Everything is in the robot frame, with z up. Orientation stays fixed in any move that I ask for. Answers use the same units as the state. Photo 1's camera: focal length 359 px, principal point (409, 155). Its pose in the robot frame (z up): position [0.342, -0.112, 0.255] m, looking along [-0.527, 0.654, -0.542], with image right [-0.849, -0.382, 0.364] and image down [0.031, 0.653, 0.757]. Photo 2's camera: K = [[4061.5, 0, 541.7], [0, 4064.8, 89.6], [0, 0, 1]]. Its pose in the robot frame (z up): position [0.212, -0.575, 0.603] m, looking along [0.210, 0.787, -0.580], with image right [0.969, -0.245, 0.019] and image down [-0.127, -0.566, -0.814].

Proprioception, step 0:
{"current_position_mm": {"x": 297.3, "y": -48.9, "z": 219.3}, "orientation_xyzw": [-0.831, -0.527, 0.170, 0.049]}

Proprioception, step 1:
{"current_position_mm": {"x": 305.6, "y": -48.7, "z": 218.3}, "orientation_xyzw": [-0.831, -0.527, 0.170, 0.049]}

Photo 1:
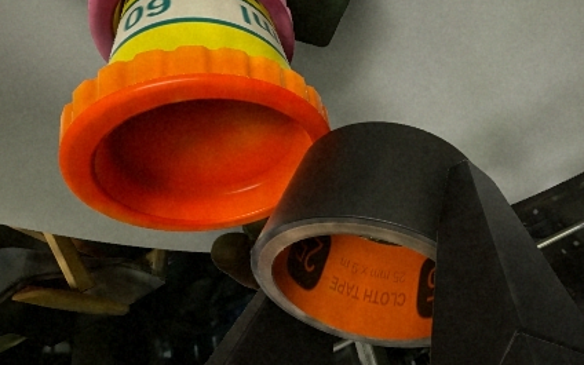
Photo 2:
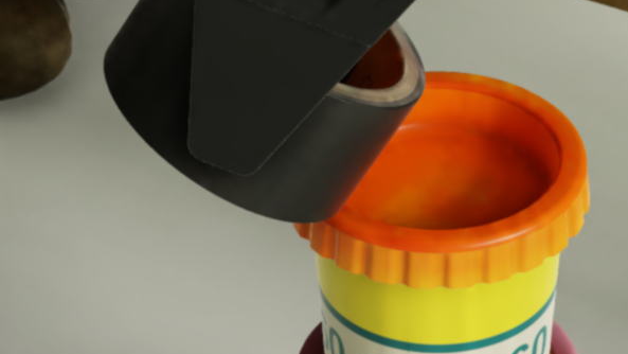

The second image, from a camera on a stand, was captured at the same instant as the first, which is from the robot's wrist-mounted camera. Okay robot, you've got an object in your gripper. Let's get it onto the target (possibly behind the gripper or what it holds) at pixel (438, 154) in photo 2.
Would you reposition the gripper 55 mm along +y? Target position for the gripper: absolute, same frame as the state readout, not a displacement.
{"x": 305.6, "y": 6.3, "z": 218.3}
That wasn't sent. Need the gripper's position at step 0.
{"x": 297.3, "y": -48.9, "z": 219.3}
